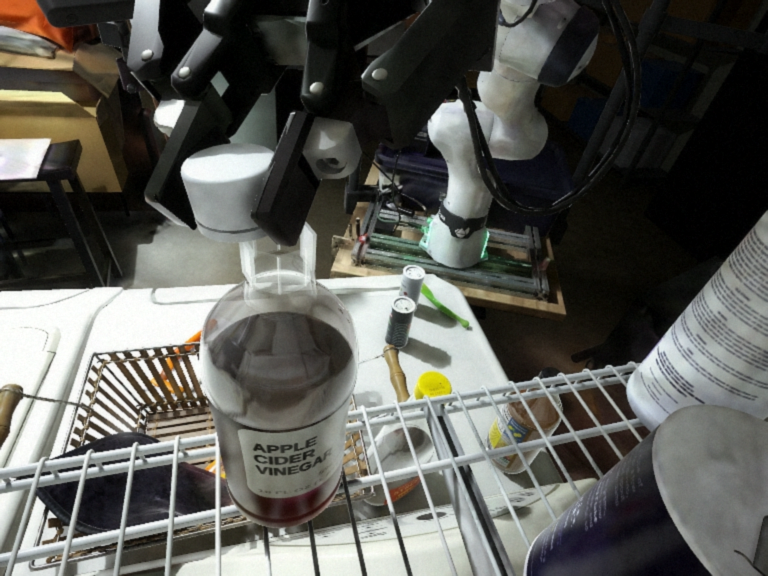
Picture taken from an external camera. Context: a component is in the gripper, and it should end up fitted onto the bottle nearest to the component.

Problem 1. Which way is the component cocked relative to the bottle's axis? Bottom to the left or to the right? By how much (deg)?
right, 6 degrees
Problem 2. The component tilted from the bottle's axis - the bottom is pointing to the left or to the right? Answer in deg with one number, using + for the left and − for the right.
-6
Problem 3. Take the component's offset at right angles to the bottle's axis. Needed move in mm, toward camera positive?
4.6 mm
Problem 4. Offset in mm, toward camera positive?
-4.6 mm
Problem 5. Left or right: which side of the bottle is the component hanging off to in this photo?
left
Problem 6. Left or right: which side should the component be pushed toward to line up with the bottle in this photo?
right
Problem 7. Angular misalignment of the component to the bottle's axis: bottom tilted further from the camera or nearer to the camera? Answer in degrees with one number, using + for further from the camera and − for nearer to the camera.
-3
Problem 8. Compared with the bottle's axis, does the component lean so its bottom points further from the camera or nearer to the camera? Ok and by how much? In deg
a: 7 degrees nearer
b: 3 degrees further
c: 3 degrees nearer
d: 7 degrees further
c
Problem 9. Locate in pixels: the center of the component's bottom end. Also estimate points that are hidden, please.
(244, 217)
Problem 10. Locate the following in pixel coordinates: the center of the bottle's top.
(278, 233)
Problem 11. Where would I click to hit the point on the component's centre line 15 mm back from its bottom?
(235, 176)
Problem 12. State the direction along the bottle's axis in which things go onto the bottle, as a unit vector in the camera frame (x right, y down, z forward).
[-0.13, 0.74, 0.66]
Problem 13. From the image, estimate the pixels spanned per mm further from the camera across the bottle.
1.7
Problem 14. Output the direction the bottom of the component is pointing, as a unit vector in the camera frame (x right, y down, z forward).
[-0.01, 0.76, 0.65]
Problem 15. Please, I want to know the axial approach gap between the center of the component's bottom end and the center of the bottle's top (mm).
4.1 mm
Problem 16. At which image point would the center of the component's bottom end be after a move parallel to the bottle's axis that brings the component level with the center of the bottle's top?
(245, 227)
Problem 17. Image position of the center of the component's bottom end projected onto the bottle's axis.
(277, 223)
